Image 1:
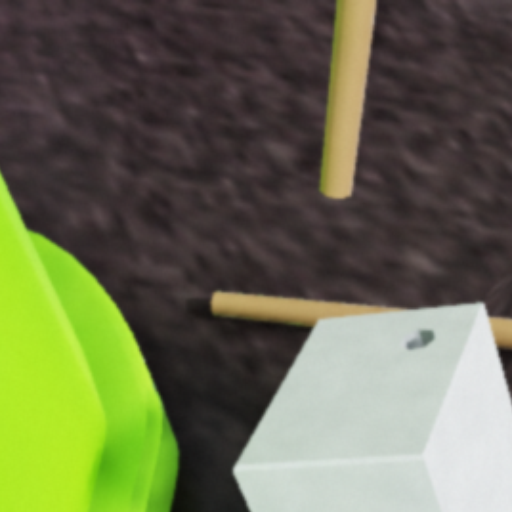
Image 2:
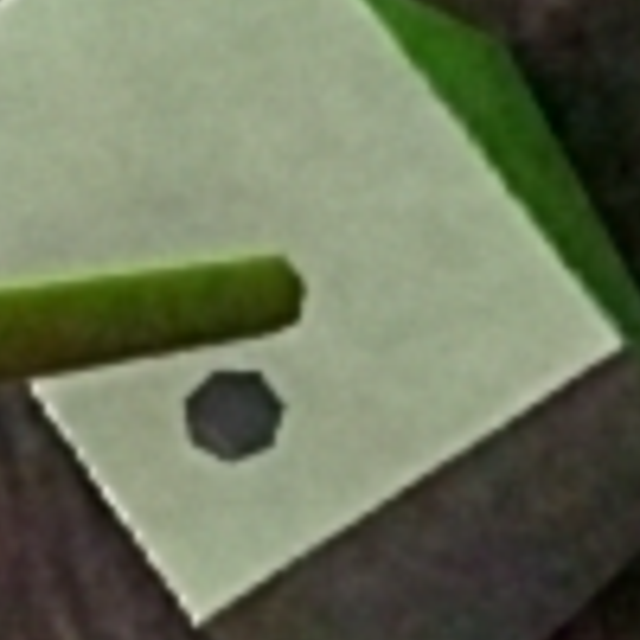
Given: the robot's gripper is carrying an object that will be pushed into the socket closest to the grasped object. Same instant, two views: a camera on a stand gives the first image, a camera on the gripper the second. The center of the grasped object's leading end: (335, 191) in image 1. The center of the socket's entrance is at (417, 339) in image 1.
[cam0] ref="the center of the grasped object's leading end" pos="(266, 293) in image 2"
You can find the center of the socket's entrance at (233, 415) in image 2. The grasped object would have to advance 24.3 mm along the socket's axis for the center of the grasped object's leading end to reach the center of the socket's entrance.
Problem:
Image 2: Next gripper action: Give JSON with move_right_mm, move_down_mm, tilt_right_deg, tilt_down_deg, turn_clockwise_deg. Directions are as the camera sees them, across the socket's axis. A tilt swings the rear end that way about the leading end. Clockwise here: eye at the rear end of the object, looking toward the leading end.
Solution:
{"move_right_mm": -6.8, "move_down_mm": 0.8, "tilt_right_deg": 18, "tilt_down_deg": -14, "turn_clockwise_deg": 0}
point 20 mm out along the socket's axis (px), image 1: (380, 221)
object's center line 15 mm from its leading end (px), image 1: (346, 91)
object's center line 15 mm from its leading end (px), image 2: (126, 315)
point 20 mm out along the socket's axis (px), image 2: (155, 340)
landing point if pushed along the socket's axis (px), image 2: (356, 387)
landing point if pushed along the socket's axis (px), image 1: (383, 333)
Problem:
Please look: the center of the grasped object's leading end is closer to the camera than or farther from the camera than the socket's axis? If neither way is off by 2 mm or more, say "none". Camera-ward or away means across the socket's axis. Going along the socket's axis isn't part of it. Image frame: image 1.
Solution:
farther
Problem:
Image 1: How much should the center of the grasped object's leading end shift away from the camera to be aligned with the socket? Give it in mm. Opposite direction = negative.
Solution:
-5.0
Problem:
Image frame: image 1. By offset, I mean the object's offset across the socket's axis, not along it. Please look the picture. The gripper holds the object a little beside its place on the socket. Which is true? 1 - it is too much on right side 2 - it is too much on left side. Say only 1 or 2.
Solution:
2
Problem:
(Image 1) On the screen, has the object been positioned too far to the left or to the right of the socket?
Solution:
It has been positioned too far to the left.
